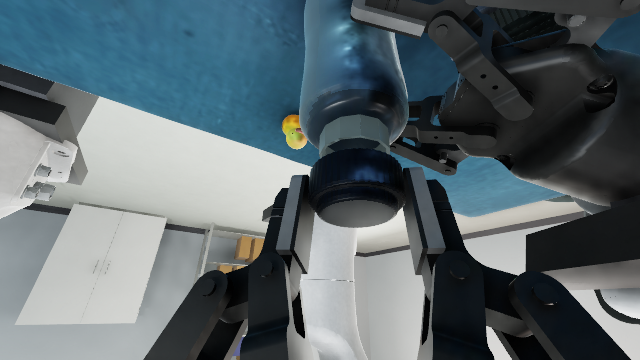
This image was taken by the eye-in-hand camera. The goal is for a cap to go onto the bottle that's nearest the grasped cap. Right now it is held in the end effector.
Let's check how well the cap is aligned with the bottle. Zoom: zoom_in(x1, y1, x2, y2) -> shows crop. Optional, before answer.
zoom_in(280, 70, 460, 250)
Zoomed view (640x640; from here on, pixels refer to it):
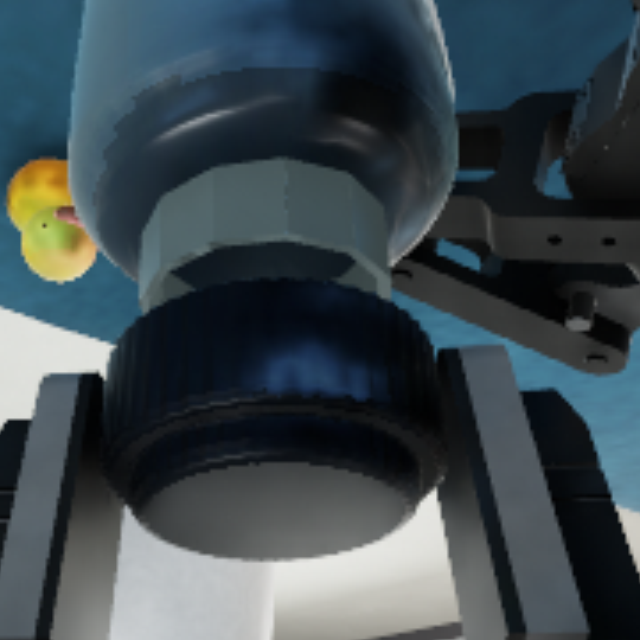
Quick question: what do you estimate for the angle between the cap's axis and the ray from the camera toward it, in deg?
59
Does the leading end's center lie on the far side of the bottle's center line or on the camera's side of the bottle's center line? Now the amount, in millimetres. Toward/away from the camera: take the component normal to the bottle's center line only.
6.4 mm to the camera's side
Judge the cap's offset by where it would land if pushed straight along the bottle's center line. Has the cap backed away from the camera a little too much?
No
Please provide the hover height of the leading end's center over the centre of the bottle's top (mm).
13.4
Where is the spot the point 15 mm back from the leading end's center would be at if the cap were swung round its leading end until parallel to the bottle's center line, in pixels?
(270, 481)
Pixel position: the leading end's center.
(266, 372)
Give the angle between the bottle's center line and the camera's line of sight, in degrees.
59
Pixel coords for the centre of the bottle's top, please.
(263, 309)
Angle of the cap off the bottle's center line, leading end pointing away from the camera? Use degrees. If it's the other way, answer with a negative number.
4
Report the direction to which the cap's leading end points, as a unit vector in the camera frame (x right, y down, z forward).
[0.04, -0.87, 0.50]
